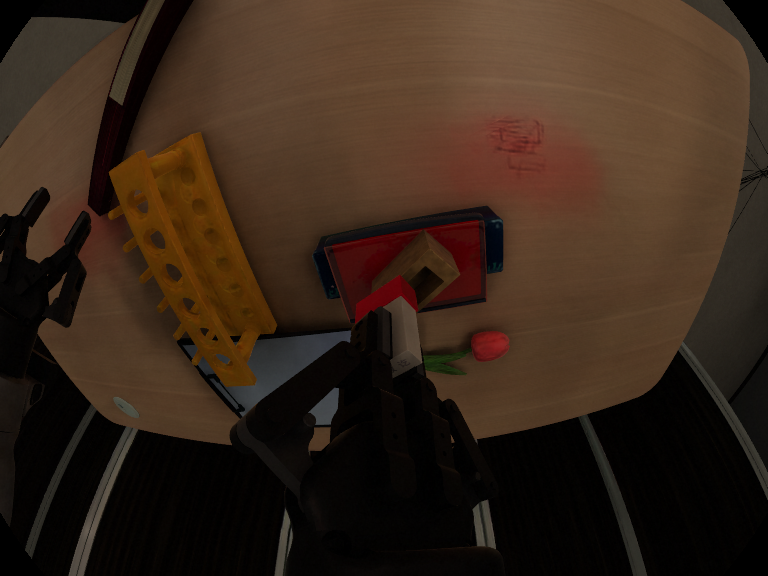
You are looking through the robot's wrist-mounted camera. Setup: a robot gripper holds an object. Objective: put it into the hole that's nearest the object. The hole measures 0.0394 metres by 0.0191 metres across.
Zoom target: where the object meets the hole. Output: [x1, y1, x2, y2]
[270, 200, 480, 410]
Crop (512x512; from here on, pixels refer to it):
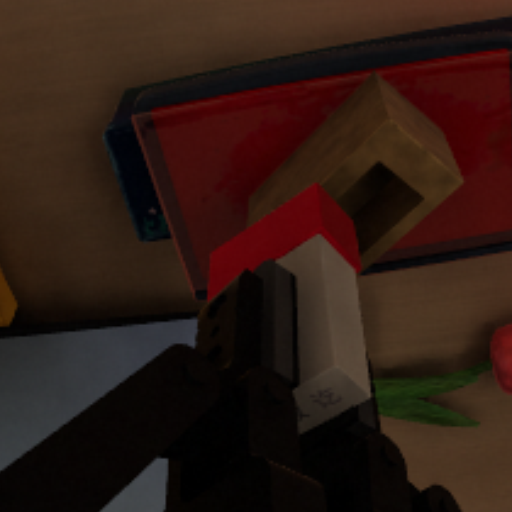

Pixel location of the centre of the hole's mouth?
[354, 223]

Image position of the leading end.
[281, 237]

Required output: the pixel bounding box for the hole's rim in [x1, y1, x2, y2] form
[285, 160, 425, 281]

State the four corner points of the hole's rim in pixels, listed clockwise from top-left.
[285, 248], [378, 160], [425, 198], [332, 281]

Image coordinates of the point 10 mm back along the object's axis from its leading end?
[282, 259]

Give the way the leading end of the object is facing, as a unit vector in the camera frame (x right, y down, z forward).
[-0.02, -0.57, 0.82]

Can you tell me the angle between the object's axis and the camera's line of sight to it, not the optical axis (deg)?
36

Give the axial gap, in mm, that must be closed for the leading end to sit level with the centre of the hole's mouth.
10.0 mm

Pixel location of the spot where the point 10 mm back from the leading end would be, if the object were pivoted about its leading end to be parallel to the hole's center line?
[281, 259]

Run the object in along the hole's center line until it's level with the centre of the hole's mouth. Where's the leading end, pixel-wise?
[280, 217]

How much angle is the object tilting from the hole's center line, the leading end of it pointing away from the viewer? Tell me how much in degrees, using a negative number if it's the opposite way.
-1

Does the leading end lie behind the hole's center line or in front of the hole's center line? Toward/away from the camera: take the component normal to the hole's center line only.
In front

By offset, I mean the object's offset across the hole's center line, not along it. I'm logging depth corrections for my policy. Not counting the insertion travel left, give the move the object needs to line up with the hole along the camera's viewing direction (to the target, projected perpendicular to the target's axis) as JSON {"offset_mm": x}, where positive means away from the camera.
{"offset_mm": 4.7}

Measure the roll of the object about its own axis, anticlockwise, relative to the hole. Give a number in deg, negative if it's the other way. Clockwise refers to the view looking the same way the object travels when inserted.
-11
